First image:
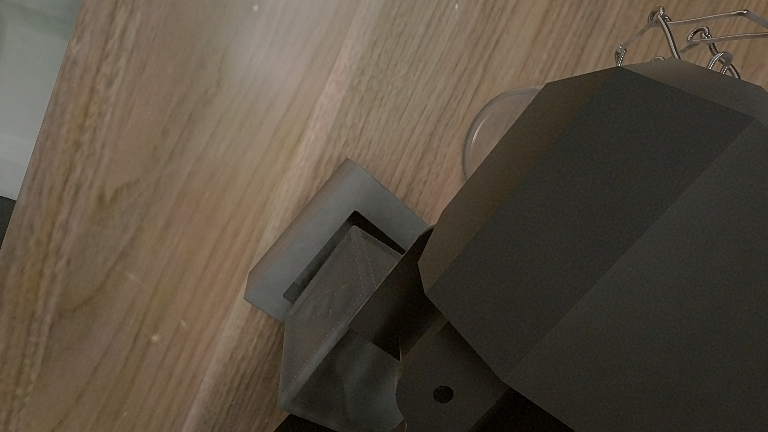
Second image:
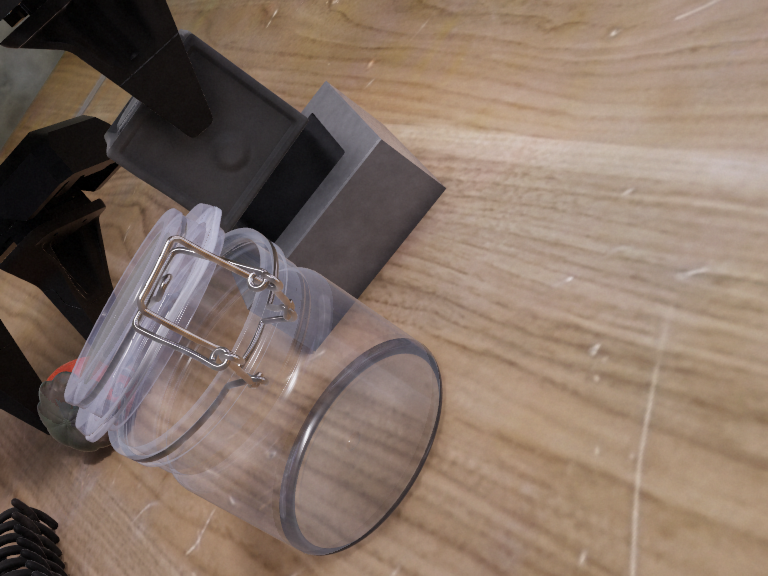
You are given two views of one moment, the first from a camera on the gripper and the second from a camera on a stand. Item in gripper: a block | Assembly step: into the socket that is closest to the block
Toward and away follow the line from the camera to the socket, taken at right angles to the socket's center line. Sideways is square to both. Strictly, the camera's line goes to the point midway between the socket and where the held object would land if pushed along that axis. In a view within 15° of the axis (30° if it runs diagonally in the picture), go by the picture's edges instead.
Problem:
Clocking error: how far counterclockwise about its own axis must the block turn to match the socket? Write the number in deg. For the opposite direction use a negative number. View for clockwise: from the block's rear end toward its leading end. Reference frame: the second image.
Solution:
-6
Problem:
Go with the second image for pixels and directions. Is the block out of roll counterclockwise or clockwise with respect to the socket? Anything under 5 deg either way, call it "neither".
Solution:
Counterclockwise
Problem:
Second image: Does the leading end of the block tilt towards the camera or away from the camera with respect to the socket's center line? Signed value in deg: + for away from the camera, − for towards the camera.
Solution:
-8
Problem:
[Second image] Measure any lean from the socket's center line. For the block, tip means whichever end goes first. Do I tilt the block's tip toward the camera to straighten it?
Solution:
No.
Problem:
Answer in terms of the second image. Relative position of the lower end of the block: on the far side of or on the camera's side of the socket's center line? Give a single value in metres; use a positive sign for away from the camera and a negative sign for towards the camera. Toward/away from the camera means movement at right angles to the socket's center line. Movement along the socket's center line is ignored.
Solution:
0.0006
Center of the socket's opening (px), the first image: (360, 283)
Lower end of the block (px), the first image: (366, 296)
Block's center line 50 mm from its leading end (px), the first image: (384, 373)
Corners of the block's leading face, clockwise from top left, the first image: (353, 223), (442, 280), (377, 358), (285, 313)
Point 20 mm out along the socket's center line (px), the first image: (369, 301)
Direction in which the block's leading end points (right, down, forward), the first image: [-0.18, -0.35, 0.92]
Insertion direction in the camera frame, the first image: [-0.26, -0.23, 0.94]
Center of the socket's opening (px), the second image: (285, 185)
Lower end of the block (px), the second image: (258, 168)
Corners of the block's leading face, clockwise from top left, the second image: (287, 105), (310, 119), (227, 237), (212, 211)
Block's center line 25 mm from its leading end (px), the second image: (207, 132)
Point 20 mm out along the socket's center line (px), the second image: (246, 158)
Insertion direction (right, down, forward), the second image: [0.73, 0.50, 0.46]
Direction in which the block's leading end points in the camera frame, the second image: [0.78, 0.54, 0.33]
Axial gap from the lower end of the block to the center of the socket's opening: 0.0134 m
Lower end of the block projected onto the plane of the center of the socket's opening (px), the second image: (284, 186)
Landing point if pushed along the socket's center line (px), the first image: (360, 285)
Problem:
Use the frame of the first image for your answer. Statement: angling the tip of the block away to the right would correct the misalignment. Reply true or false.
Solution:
false
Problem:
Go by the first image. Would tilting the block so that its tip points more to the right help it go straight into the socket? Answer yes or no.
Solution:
no
